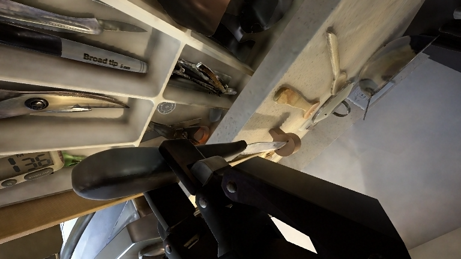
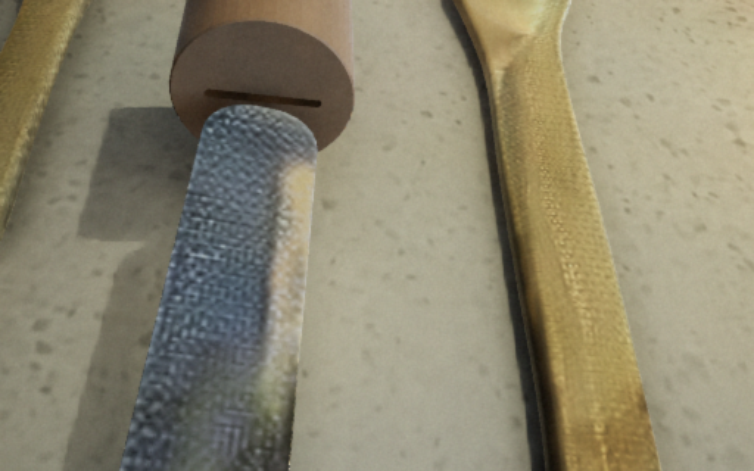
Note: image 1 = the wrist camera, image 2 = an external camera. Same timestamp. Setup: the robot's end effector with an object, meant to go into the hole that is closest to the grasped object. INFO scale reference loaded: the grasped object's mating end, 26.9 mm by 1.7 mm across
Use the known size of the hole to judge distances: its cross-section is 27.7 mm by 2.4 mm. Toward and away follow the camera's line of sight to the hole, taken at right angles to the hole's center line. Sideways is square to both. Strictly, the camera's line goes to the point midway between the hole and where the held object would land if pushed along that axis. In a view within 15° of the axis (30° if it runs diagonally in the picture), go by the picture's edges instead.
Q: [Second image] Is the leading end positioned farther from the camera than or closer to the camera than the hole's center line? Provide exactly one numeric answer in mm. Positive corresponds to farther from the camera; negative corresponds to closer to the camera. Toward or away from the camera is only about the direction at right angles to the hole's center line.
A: 0.1

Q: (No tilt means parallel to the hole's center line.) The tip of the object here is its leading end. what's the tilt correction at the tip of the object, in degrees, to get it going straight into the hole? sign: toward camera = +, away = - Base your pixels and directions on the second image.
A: -3°

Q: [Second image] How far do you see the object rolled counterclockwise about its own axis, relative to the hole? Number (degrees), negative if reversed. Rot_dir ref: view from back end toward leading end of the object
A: -5

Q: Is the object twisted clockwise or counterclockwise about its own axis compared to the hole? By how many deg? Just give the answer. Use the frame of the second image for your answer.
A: 5° clockwise

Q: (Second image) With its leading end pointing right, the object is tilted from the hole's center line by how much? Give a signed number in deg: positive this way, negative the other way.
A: 1

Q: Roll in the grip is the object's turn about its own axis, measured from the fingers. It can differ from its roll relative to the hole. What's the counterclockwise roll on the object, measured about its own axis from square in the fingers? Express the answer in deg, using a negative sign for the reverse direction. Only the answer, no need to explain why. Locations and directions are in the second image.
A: -13
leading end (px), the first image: (282, 145)
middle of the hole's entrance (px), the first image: (283, 145)
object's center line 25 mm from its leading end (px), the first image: (277, 146)
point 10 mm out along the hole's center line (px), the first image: (281, 145)
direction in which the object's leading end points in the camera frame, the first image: [0.60, 0.01, 0.80]
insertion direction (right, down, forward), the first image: [0.59, -0.03, 0.81]
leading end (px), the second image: (263, 108)
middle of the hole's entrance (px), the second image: (263, 98)
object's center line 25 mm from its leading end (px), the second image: (254, 187)
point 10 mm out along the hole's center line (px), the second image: (260, 126)
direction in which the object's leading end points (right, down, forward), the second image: [-0.01, -0.78, 0.62]
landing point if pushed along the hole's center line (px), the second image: (264, 99)
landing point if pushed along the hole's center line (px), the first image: (282, 145)
